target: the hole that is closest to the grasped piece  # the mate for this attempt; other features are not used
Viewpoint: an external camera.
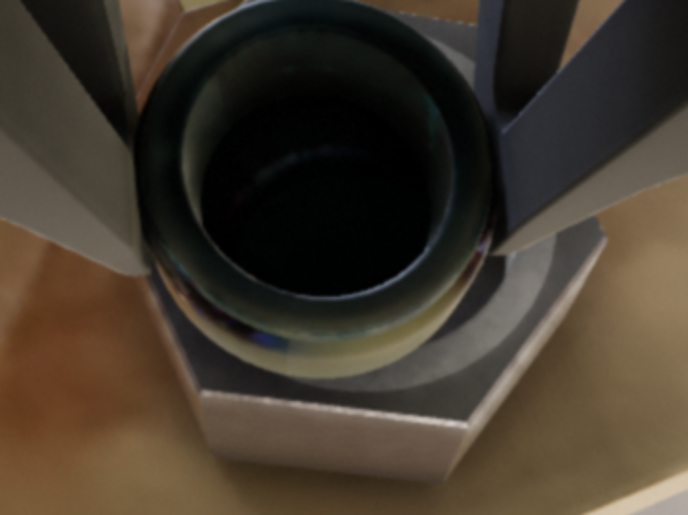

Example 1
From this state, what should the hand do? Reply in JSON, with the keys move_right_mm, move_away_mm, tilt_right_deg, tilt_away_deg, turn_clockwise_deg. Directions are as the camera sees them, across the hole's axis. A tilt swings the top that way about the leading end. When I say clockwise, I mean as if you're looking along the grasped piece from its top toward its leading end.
{"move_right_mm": 4.5, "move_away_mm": 6.3, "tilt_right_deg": -1, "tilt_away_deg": 11, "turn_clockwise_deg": 0}
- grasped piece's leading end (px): [317, 216]
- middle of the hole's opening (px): [359, 199]
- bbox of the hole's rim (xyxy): [189, 53, 521, 355]
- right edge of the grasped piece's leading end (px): [479, 234]
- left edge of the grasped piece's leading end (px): [147, 196]
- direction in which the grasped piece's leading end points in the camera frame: [-0.17, 0.03, 0.98]
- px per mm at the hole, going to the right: 8.8
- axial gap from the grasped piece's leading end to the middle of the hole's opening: 0.72 cm
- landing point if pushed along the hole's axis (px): [316, 245]
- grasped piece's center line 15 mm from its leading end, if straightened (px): [319, 143]
